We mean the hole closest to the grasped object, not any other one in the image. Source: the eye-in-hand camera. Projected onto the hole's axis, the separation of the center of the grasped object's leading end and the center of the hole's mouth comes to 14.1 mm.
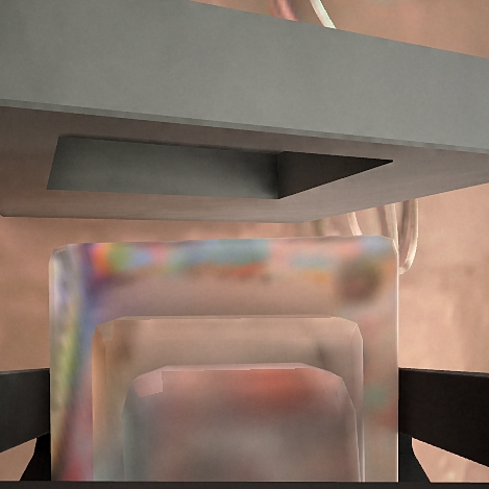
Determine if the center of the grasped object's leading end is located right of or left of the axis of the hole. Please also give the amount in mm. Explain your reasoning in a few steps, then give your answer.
Leading end at x=220, y=249, hole at x=203, y=176
Gap along the axis ≈ 14.1 mm
Pushed straight in, it lands at x=218, y=176
Its miss has a component of 15.1 px right
Scale that way ≈ 5.19 px/mm
Offset = 15.1 / 5.19 = 2.9 mm
Answer: 2.9 mm right

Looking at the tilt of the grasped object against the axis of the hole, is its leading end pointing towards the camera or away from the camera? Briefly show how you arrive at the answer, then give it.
If it were straight, the grasped object would be seen about 87° from end-on
It's seen about 85° from end-on
Its tail end leans 87 - 85 = 2° towards the camera, so its leading end points away from the camera
Answer: away

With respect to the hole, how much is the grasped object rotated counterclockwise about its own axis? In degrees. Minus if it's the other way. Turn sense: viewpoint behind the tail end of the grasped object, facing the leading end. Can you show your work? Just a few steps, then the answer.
Across its leading end, its midline runs from x=84, y=254 to x=357, y=244
Matched to the hole, that would run from x=79, y=249 to x=335, y=250
So it's rolled about 22° counterclockwise
Answer: 22

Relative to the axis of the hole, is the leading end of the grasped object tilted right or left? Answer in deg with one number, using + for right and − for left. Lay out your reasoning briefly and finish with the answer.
Leading end at x=220, y=249
30 mm back along its center line: x=225, y=404
If it were straight, that would be at x=223, y=403
The difference has a component of 1.9 px right
At about 5.13 px/mm, that's 1.9 / 5.13 = 0.4 mm
Its tail end leans asin(0.4 / 30) = 1° that way, so its leading end points left
Answer: -1

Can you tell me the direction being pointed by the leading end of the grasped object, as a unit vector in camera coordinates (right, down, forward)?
[-0.03, -1.00, -0.01]

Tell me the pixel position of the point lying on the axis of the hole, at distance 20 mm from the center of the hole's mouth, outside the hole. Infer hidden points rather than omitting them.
x=205, y=280
